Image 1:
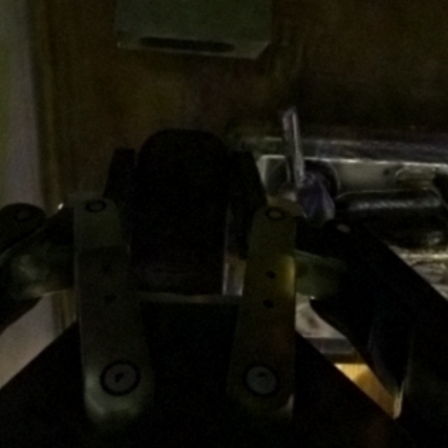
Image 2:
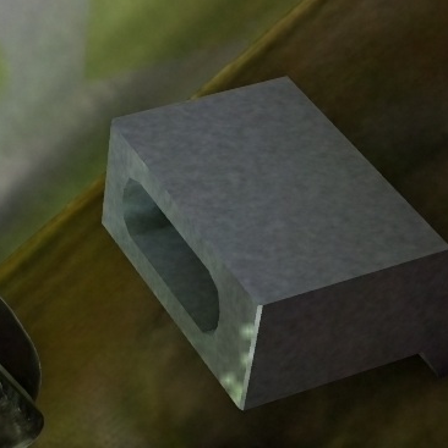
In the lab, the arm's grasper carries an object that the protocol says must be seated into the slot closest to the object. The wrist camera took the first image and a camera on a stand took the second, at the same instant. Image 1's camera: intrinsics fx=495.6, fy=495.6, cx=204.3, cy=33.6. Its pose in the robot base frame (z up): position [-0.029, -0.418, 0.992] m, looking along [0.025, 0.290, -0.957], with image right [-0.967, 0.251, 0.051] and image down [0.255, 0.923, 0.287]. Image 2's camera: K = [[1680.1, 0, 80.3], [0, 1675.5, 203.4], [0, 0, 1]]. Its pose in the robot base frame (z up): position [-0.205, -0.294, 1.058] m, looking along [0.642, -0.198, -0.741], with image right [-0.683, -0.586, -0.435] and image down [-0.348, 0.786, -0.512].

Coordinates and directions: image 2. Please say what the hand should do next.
Swing the object's rear end 8 deg up in the image and 8 deg towards the camera, pivoting on its leading end. Move the object 6 mm up in the image and 3 mm towards the camera. Then guide it straight in.
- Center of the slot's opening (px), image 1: (186, 45)
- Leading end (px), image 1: (186, 128)
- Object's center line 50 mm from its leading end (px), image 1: (176, 263)
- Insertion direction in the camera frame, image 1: [0.05, -0.96, 0.29]
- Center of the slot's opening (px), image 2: (169, 254)
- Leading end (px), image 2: (23, 330)
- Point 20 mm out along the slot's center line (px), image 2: (74, 281)
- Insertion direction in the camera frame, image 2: [0.90, -0.24, 0.37]
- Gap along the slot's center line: 31 mm
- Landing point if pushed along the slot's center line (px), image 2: (171, 287)
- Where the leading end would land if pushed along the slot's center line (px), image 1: (191, 49)
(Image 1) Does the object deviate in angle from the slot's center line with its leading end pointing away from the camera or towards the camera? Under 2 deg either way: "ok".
Towards
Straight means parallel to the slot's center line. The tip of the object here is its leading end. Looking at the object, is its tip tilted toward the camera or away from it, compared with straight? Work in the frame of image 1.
toward
